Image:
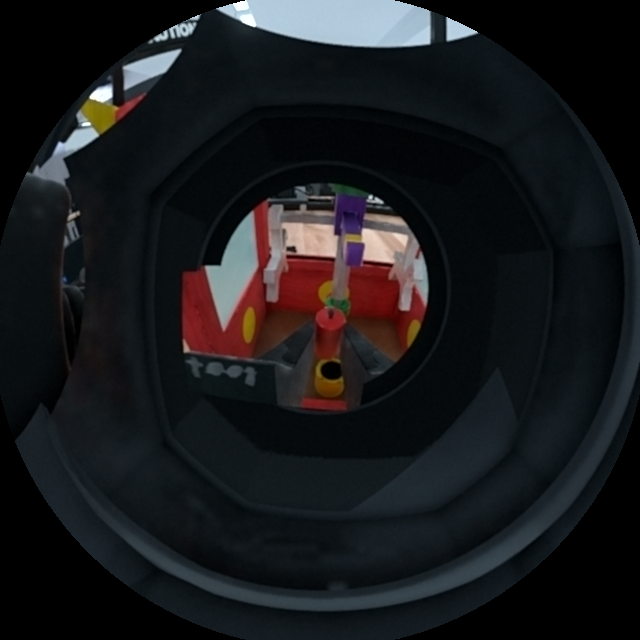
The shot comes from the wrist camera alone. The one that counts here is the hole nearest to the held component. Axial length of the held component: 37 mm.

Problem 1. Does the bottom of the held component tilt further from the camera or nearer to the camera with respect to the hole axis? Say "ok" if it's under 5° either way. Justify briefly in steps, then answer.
If it were straight, the held component would be seen about 40° from end-on
It's seen about 30° from end-on
Its back end leans 40 - 30 = 10° nearer to the camera, so its bottom points further from the camera
Answer: further

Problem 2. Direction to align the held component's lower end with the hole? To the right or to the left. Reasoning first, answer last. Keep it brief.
Bottom at (326,350), hole at (331,370)
Gap along the axis ≈ 13.8 mm
Pushed straight in, it lands at (324,364)
Its miss has a component of 8.0 px to the left
Scale that way ≈ 1.57 px/mm
Offset = 8.0 / 1.57 = 5.1 mm
Answer: right

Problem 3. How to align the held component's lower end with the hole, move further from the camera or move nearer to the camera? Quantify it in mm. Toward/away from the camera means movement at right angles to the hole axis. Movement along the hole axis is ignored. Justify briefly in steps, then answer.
Bottom at (326,350), hole at (331,370)
Gap along the axis ≈ 13.8 mm
Pushed straight in, it lands at (324,364)
Its miss has a component of 5.0 px further from the camera
Scale that way ≈ 1.25 px/mm
Offset = 5.0 / 1.25 = 4.0 mm
Answer: 4.0 mm nearer
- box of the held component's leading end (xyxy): [314, 340, 337, 360]
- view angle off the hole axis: 36°
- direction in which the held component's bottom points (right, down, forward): [-0.04, 0.61, 0.79]
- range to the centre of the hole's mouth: 14.4 cm
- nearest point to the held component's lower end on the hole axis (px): (334,356)
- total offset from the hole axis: 6.5 mm
